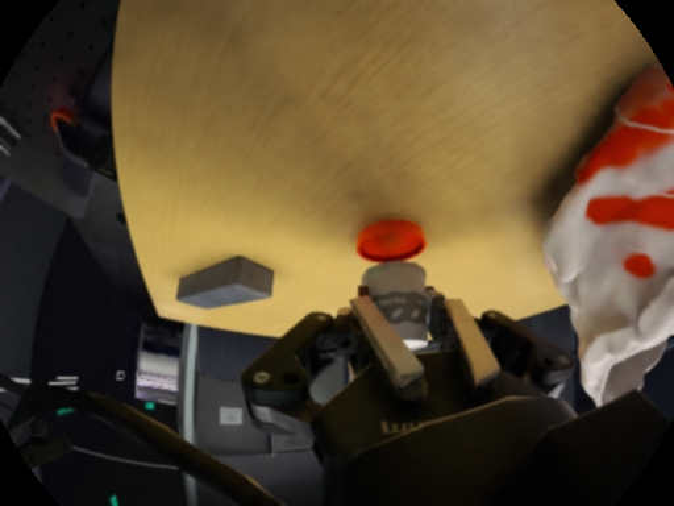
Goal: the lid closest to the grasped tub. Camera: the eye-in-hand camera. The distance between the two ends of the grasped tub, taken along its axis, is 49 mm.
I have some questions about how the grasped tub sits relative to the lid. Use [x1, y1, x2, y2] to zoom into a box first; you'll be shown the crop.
[310, 190, 490, 370]
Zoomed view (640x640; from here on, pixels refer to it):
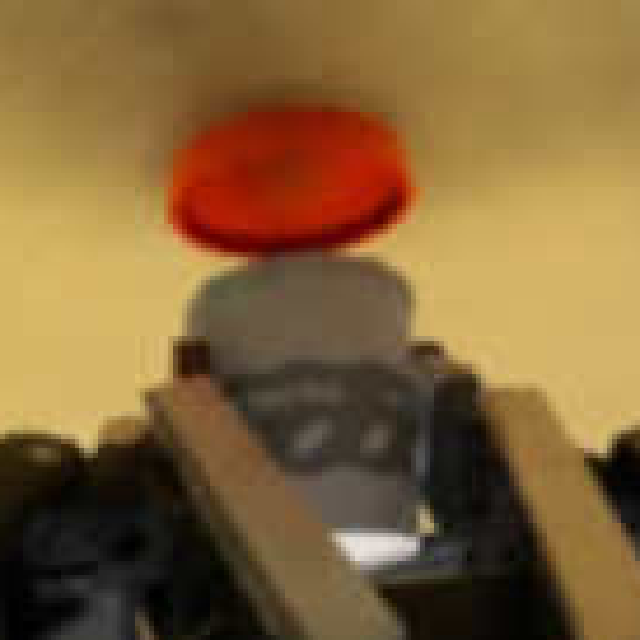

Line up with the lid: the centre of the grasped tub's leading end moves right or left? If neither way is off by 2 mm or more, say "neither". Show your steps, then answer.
Leading end at [300, 309], lid at [292, 210]
Gap along the axis ≈ 21.7 mm
Pushed straight in, it lands at [290, 210]
Its miss has a component of 1.9 px left
Scale that way ≈ 4.81 px/mm
Offset = 1.9 / 4.81 = 0.4 mm
Answer: neither

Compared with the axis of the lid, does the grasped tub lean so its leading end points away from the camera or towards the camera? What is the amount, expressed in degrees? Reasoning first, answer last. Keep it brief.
If it were straight, the grasped tub would be seen about 70° from end-on
It's seen about 63° from end-on
Its tail end leans 70 - 63 = 7° towards the camera, so its leading end points away from the camera
Answer: Away, 7°

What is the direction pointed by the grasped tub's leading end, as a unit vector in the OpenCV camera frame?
[0.02, -0.84, 0.54]

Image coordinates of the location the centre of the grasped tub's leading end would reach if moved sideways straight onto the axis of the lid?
[302, 309]
